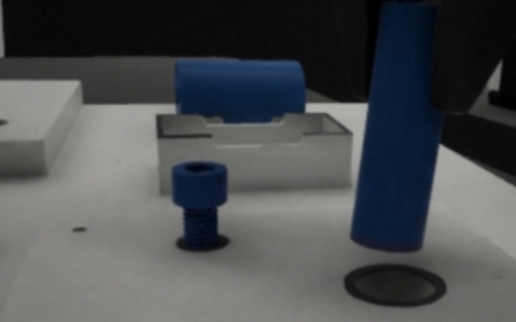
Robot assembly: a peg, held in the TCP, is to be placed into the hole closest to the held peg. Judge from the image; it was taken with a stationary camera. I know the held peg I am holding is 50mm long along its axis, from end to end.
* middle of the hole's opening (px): [395, 283]
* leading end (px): [385, 243]
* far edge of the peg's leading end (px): [386, 235]
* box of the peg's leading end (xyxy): [349, 234, 422, 253]
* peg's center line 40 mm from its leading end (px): [413, 56]
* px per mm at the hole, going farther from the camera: 1.9
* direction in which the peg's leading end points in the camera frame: [-0.13, 0.97, 0.19]
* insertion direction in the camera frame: [-0.04, 0.95, 0.31]
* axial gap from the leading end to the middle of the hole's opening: 7.1 mm
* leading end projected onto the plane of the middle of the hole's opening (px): [384, 273]
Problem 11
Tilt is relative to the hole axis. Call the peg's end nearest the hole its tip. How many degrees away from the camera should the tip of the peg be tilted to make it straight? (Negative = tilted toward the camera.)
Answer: 7.8°
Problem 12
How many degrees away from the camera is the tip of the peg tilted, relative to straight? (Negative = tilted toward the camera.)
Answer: -7.8°
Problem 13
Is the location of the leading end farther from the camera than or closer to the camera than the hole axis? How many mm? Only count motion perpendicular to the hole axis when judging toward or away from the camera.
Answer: farther, 5.2 mm
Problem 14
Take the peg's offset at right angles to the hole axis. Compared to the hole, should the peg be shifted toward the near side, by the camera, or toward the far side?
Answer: Toward the near side, 5.2 mm.
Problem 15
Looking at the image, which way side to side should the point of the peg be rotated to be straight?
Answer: Right
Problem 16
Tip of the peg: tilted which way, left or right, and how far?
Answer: 4.6° to the left
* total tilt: 9.0 degrees
